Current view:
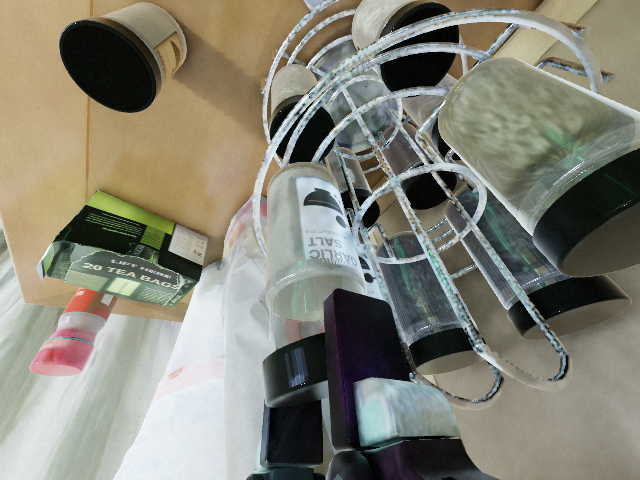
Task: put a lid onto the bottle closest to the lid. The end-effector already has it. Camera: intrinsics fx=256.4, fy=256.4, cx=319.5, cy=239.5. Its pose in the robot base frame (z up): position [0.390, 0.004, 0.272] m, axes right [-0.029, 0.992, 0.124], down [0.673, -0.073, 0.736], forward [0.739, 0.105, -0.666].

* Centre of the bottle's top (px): (317, 301)
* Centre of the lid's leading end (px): (324, 351)
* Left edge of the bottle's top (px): (266, 308)
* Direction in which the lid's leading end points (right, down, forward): [-0.23, -0.77, 0.59]
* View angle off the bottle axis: 62 degrees
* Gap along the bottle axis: 20.5 mm
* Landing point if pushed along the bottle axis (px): (317, 301)
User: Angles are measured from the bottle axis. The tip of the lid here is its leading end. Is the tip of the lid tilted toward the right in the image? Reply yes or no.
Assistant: no
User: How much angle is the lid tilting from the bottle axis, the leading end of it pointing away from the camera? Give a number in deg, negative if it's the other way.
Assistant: -5
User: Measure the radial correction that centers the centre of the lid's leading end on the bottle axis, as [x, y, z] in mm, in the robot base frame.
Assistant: [0.2, -0.2, 0.0]
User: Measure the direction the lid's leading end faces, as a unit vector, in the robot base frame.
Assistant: [-0.08, -0.11, -0.99]
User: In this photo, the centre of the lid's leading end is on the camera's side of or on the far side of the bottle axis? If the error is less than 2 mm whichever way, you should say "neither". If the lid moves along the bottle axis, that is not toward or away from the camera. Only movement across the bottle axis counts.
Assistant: neither
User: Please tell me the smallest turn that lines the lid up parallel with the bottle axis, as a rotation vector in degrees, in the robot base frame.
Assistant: [6, -4, 0]
